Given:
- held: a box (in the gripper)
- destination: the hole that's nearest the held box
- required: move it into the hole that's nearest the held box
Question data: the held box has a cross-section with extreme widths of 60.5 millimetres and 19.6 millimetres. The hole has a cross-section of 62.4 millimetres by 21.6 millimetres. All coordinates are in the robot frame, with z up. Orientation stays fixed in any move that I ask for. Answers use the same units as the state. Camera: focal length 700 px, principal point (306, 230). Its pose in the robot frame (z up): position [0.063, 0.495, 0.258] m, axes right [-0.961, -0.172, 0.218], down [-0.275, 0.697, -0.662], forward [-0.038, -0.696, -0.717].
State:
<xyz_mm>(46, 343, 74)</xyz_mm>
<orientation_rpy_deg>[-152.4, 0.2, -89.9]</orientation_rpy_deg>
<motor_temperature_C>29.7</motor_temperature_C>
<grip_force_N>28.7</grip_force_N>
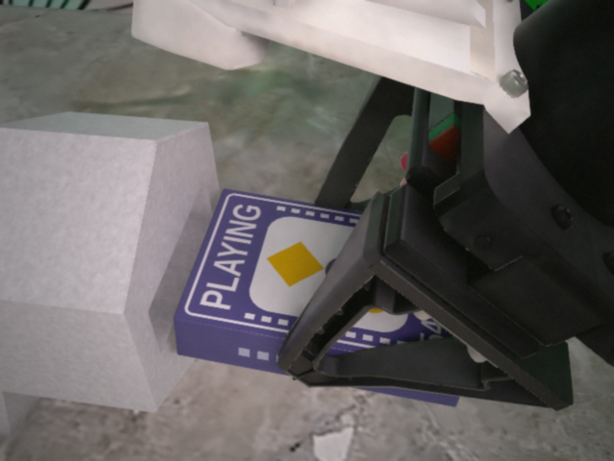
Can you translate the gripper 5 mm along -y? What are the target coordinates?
(46, 338, 74)
